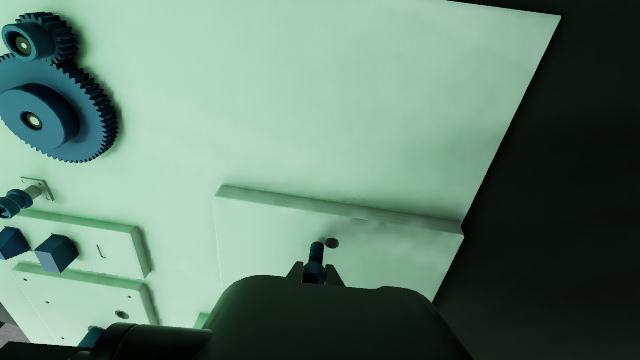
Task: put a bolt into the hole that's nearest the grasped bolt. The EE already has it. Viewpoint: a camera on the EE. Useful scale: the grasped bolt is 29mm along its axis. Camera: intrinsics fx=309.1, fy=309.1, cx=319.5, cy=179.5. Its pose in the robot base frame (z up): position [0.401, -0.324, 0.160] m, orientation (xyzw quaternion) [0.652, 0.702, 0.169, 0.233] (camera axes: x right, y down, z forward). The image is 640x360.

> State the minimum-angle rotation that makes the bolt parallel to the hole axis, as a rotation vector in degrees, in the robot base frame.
[1, 4, 0]
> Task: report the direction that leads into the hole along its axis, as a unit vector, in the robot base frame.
[0.00, 0.00, -1.00]
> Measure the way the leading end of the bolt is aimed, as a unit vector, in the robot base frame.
[0.07, -0.01, -1.00]
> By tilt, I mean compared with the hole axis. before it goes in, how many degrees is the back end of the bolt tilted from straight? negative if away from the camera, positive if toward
+4°
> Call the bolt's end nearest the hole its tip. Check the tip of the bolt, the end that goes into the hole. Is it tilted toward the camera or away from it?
Away from it
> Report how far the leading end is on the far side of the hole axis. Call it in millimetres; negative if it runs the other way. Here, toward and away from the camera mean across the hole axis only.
-0.1
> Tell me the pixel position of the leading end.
(317,245)
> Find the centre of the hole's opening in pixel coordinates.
(331,243)
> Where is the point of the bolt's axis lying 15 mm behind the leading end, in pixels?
(314,263)
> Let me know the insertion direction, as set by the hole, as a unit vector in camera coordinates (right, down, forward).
[0.11, -0.54, 0.83]
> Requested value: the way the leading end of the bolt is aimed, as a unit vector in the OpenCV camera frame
[0.09, -0.48, 0.87]
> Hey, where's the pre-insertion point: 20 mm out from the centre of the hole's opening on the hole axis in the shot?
(329,268)
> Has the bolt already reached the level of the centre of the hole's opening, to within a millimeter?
no
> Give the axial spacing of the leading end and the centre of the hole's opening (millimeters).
4.0
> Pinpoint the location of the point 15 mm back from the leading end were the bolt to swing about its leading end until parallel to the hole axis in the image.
(314,264)
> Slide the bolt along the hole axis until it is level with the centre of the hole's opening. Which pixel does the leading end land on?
(318,241)
